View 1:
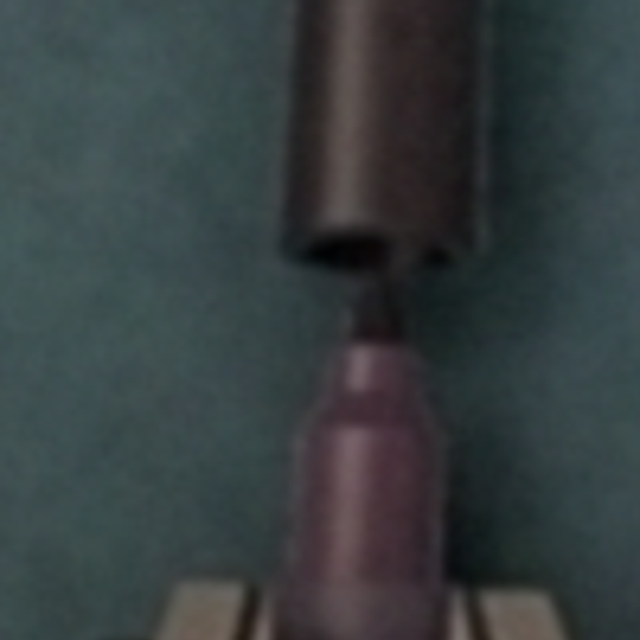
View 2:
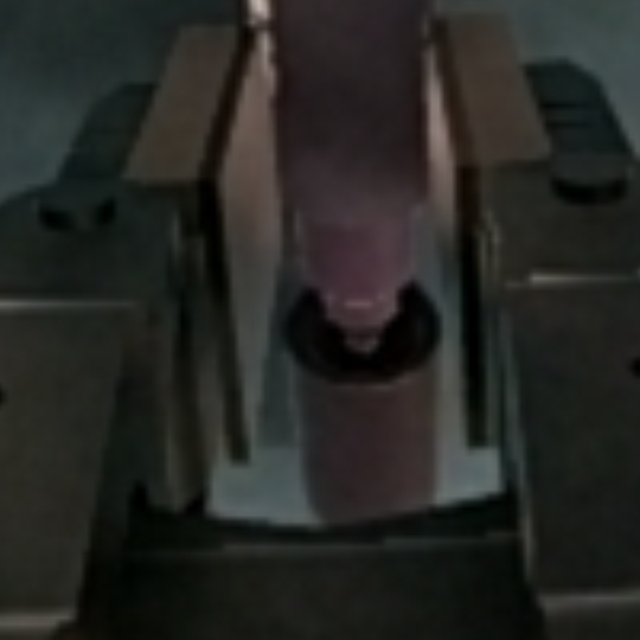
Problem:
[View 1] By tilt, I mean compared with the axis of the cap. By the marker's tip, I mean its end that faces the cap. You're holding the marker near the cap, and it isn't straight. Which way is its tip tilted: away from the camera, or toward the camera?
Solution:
toward
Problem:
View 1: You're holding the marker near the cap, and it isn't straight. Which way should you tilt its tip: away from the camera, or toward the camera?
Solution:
away
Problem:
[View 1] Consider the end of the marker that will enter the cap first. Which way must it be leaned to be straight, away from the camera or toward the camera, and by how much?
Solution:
Away from the camera, 3°
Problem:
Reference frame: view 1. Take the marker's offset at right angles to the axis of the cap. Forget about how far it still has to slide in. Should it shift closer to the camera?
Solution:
No
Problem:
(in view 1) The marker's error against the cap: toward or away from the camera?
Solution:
Toward
